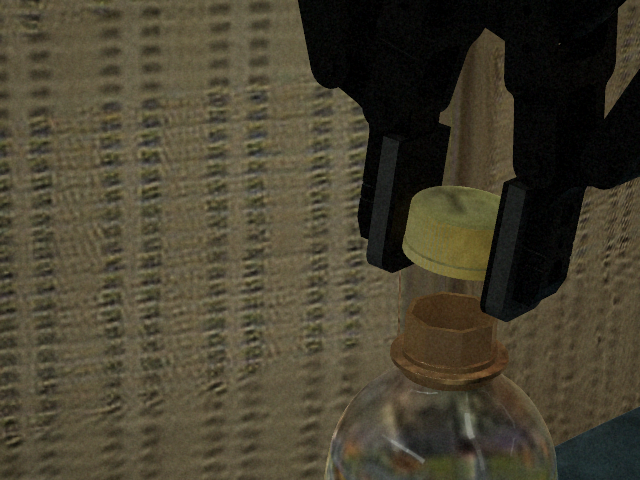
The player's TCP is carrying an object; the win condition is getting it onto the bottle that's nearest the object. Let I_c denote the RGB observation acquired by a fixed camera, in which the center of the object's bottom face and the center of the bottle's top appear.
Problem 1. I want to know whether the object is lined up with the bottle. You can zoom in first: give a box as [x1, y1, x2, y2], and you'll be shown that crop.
[360, 170, 590, 400]
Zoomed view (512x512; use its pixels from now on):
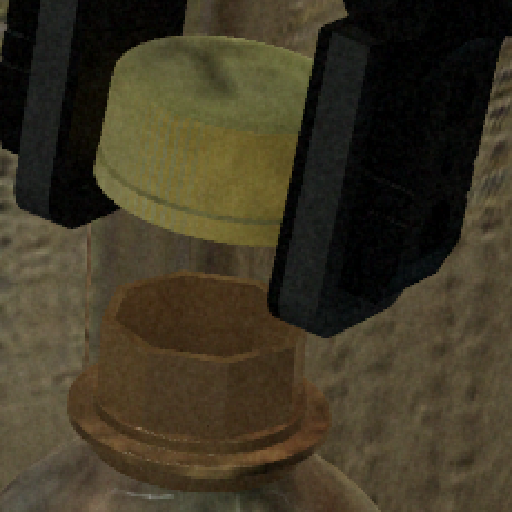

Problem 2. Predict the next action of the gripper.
Swing the object's rear end 5.5° to the left, pivoting on its leading end. Then push it straight on.
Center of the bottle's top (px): [205, 315]
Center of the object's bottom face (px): [221, 191]
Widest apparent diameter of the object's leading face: 259 px
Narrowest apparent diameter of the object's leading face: 100 px
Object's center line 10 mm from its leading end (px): [235, 114]
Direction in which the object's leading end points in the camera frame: [-0.14, 0.91, 0.39]
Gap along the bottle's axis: 16 mm
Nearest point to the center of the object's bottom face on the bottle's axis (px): [214, 191]
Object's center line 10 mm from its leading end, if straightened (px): [227, 113]
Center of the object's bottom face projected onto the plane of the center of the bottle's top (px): [211, 315]
